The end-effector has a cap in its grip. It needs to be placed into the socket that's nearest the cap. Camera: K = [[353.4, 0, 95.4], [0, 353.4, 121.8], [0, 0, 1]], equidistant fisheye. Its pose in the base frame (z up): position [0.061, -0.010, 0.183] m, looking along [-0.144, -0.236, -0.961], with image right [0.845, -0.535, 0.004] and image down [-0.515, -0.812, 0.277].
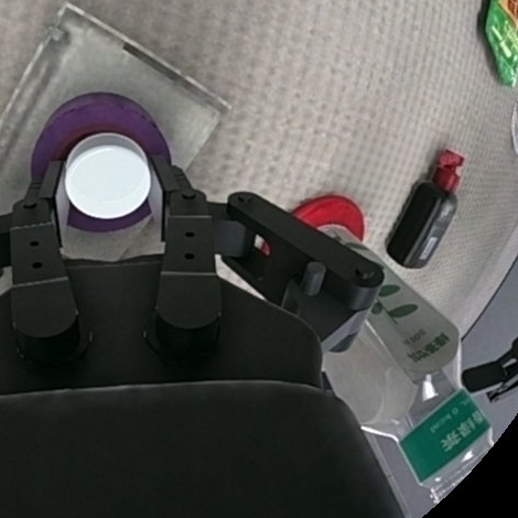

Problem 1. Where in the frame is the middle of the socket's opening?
(101, 173)
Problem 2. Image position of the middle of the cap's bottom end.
(107, 170)
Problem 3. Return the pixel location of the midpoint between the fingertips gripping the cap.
(108, 184)
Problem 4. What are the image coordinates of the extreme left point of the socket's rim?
(56, 176)
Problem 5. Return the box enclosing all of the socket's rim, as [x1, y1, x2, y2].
[56, 130, 146, 212]
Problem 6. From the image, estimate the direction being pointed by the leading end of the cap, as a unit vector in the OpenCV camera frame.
[-0.01, -0.38, 0.92]
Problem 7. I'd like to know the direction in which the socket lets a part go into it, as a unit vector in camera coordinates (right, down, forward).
[0.00, -0.28, 0.96]
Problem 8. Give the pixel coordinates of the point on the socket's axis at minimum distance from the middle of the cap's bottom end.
(101, 177)
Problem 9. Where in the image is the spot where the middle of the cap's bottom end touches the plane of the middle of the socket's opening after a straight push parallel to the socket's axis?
(106, 166)
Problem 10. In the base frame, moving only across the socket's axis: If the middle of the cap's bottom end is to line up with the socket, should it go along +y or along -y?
-y
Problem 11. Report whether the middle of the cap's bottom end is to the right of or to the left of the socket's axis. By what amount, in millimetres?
2.7 mm right
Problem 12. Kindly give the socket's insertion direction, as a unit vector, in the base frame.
[0.00, 0.00, -1.00]
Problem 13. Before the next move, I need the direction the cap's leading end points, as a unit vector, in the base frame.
[0.05, 0.10, -0.99]
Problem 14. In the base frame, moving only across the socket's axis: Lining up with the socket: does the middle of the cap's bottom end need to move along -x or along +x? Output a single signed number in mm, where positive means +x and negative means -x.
-4.0
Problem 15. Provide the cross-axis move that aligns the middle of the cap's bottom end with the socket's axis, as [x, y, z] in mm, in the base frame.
[-4.0, -1.8, 0.0]
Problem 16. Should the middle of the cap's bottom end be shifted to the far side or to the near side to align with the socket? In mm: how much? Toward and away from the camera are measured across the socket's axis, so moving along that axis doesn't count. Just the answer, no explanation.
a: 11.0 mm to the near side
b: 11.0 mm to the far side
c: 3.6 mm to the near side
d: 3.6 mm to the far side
d
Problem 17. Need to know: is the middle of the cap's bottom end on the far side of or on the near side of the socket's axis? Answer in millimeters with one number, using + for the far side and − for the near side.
-3.6
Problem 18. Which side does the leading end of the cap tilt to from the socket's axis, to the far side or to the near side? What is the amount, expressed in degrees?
6° to the near side
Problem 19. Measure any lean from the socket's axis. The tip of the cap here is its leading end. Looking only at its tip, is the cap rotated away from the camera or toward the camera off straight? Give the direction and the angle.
Toward the camera, 6°
